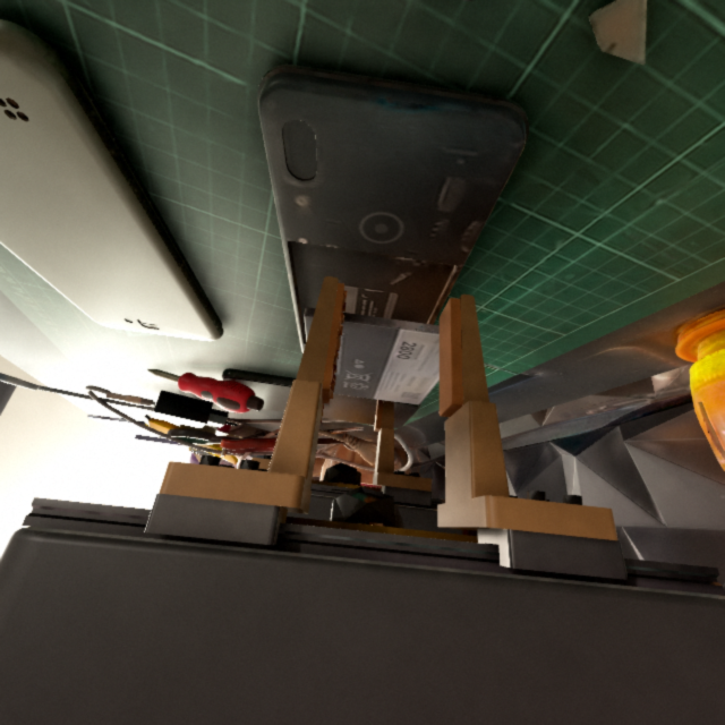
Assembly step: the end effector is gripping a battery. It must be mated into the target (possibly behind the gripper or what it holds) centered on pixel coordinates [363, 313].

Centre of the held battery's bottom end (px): (375, 363)
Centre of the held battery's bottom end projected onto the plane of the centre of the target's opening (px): (380, 319)
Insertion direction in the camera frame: [0.11, -0.90, 0.41]
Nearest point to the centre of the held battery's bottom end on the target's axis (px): (358, 357)

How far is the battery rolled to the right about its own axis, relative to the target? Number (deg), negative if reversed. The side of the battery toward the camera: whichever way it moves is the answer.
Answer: 1

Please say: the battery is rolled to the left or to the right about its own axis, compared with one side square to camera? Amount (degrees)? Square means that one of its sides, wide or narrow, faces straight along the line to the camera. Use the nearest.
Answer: Right, 5°
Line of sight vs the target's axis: 58°

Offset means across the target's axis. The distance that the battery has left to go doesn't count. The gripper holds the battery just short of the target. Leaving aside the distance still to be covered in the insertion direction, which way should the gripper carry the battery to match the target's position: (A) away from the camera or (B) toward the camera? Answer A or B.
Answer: B

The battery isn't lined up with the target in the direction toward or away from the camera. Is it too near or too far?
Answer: Too far
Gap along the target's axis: 23 mm
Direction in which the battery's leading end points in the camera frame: [0.10, -0.90, 0.42]
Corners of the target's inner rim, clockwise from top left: (286, 240), (458, 265), (412, 358), (303, 343)

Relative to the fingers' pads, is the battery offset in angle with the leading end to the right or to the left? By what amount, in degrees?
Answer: Can't tell exactly from this view: somewhere between 21° left and 11° right. A closer look or another angle would help.
